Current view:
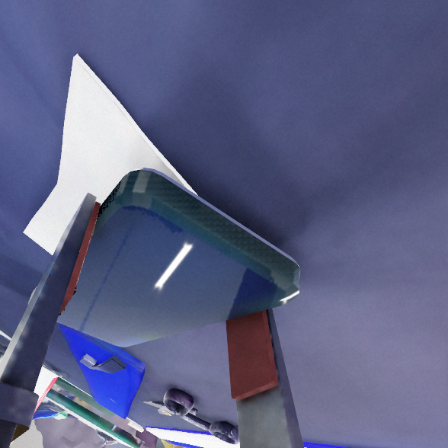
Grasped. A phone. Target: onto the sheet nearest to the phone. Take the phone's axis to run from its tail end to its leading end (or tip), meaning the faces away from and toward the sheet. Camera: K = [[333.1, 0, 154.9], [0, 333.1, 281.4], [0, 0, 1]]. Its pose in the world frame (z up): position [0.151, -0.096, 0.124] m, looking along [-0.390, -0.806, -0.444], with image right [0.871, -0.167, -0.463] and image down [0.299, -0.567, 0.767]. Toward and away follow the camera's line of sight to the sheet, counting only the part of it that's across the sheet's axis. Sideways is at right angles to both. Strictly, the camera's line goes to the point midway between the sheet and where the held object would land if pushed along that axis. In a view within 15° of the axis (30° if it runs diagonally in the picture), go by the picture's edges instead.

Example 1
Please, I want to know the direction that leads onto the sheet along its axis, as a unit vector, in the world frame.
[0.00, 0.00, -1.00]
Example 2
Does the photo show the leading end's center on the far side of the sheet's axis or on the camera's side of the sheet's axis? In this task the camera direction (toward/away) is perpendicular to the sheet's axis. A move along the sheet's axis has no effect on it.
camera's side
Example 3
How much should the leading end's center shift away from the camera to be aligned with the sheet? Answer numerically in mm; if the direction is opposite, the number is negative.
+14.6
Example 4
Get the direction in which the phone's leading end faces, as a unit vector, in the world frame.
[-0.21, 0.10, -0.97]
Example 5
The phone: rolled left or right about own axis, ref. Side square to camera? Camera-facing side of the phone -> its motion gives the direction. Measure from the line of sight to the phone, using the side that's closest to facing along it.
right
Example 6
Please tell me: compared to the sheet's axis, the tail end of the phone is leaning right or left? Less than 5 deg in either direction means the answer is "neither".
right
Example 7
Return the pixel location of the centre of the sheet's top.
[109, 239]
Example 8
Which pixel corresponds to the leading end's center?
[130, 283]
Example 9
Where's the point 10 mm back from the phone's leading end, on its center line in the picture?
[125, 299]
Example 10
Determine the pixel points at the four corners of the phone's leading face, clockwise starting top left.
[139, 155], [310, 267], [127, 331], [32, 291]
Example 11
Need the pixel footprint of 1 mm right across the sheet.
1.7
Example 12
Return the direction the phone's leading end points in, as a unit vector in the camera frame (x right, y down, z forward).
[0.25, -0.87, 0.44]
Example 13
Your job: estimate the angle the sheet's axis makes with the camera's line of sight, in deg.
62 deg
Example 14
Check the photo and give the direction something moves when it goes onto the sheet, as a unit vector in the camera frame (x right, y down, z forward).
[0.46, -0.77, 0.44]
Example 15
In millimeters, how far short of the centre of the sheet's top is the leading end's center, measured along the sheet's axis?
21.9 mm
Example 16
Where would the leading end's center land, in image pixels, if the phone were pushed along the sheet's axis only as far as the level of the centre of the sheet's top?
[150, 253]
